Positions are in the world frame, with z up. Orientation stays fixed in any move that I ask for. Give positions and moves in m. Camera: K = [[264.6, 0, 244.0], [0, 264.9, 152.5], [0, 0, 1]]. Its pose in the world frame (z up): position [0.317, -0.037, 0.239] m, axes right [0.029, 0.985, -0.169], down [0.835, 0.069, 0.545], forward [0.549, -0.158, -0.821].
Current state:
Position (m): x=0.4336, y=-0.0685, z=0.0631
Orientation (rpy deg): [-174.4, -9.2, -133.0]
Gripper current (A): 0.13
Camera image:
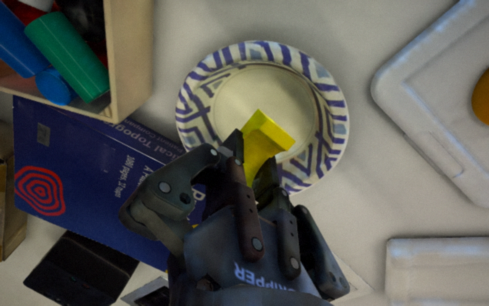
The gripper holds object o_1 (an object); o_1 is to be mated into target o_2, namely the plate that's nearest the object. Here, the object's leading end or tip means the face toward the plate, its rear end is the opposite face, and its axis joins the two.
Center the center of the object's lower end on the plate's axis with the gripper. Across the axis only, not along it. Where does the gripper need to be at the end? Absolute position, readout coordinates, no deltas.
x=0.4324, y=-0.0632, z=0.0631
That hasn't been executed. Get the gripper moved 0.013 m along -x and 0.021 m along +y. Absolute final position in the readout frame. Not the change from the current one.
x=0.4206, y=-0.0475, z=0.0631
